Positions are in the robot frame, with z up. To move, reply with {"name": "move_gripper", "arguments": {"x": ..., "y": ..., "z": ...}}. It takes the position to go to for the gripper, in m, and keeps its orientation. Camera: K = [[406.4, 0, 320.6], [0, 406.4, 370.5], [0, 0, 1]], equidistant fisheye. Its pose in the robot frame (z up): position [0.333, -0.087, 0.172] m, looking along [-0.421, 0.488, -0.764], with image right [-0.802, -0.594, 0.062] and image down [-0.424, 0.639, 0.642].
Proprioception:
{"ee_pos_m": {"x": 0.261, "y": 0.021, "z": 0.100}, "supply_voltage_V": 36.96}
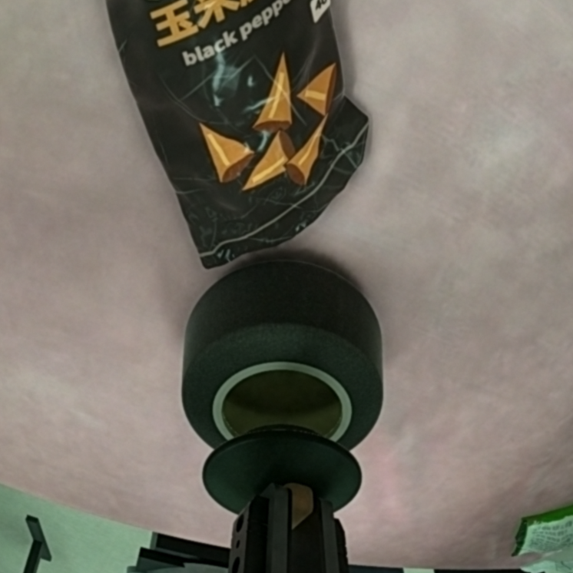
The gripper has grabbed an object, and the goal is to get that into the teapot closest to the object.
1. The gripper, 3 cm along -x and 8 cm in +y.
{"name": "move_gripper", "arguments": {"x": 0.231, "y": 0.101, "z": 0.100}}
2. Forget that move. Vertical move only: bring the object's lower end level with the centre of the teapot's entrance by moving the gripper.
{"name": "move_gripper", "arguments": {"x": 0.261, "y": 0.021, "z": 0.082}}
